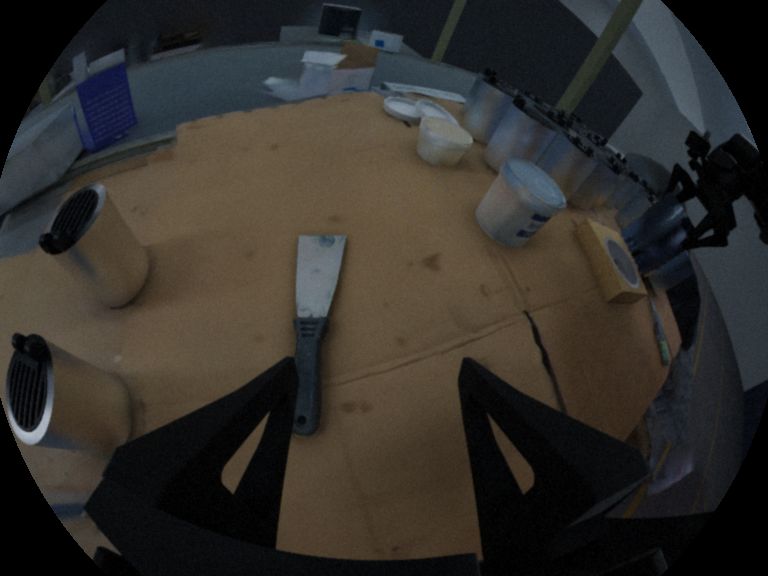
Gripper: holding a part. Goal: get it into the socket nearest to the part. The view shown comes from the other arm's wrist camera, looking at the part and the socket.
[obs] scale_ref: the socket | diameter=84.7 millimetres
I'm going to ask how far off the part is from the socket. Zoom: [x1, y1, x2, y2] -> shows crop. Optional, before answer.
[570, 170, 710, 310]
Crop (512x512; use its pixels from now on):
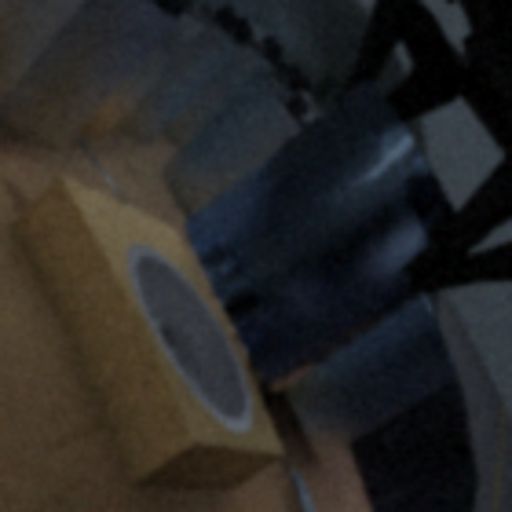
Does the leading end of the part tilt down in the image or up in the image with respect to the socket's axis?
up
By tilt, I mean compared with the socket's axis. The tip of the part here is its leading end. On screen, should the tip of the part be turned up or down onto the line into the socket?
down
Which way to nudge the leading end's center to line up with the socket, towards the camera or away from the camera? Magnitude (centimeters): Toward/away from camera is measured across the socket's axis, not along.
Unclear from this view: somewhere between 0.9 cm towards and 1.5 cm away. A closer look or another angle would help.
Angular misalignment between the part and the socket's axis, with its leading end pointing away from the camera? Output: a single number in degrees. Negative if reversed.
-8
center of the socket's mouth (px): (193, 334)
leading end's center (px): (233, 304)
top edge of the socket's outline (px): (142, 256)
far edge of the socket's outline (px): (213, 319)
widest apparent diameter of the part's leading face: 194 px
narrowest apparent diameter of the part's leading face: 20 px
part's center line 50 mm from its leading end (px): (320, 243)
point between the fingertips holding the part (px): (367, 206)
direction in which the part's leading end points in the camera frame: [-0.41, 0.45, 0.79]
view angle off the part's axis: 84 deg
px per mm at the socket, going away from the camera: 0.6
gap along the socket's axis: 2.6 cm
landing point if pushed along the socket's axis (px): (191, 338)
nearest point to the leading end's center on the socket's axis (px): (235, 301)
